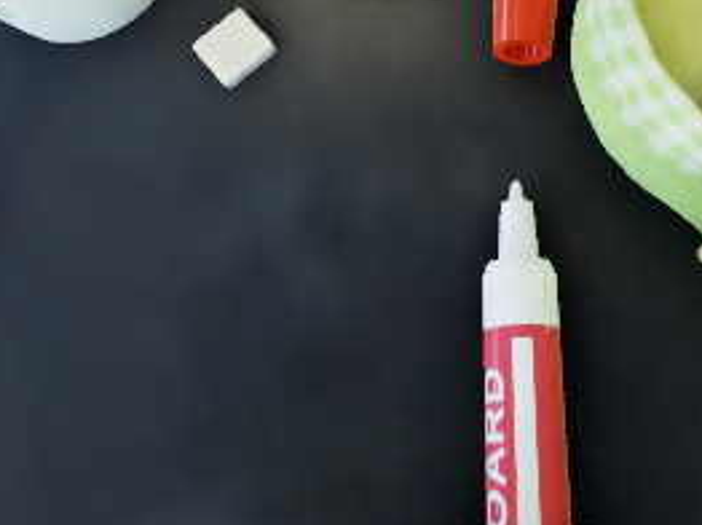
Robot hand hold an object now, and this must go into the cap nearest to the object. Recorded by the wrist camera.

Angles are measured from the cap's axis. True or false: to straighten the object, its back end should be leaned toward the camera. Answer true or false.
false
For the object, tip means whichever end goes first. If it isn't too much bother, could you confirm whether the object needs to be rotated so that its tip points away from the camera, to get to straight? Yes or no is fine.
No
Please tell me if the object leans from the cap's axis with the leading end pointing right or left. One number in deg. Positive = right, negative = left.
-5
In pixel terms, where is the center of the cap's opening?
x=522, y=52
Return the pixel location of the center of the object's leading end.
x=515, y=181
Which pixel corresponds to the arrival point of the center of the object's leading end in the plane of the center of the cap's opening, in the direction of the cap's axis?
x=523, y=54
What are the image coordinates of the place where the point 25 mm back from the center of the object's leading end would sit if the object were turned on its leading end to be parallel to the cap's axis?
x=509, y=278
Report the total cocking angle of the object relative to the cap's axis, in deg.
8
